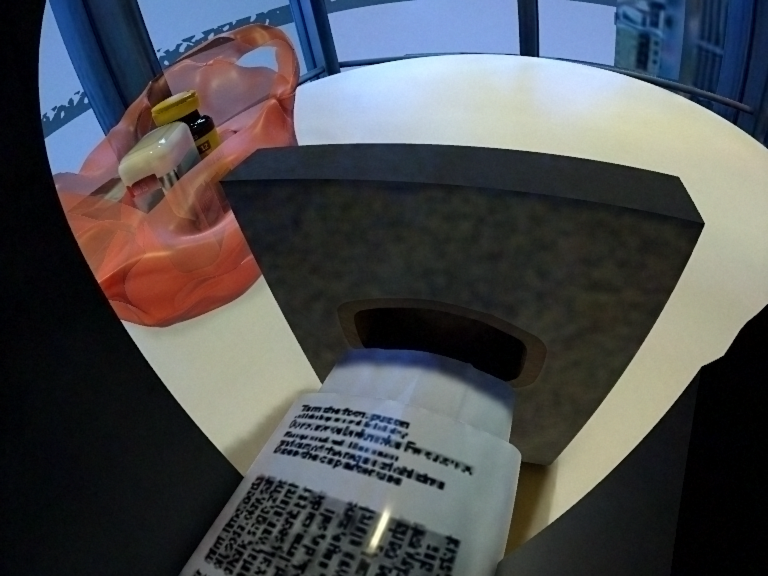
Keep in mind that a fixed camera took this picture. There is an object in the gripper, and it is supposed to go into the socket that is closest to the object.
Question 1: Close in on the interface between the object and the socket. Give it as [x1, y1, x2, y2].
[290, 156, 710, 576]
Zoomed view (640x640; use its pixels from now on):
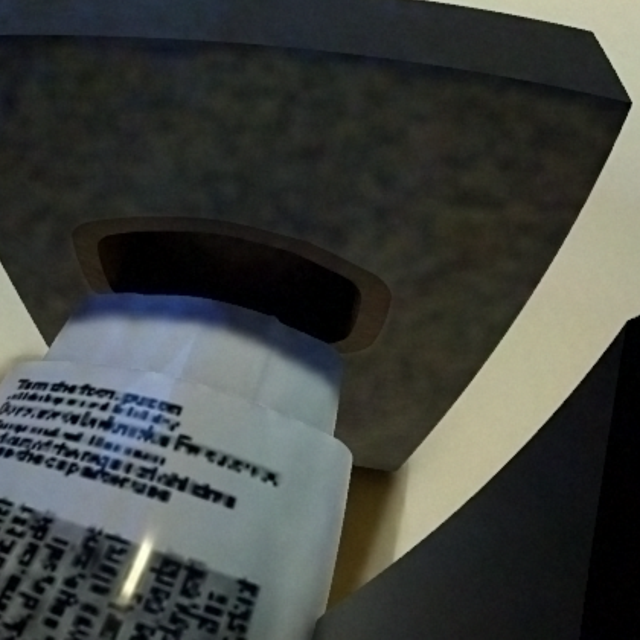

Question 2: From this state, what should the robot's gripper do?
Swing the object's back end 13° away from the camera, pivoting on its leading end. Then guide it straight in.
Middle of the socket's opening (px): (224, 292)
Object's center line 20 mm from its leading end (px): (158, 476)
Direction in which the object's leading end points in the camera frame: [0.34, -0.54, 0.77]
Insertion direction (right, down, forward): [0.33, -0.71, 0.62]
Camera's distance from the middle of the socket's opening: 8.7 cm
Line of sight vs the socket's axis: 57°
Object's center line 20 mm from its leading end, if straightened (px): (159, 488)
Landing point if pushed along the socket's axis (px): (225, 292)
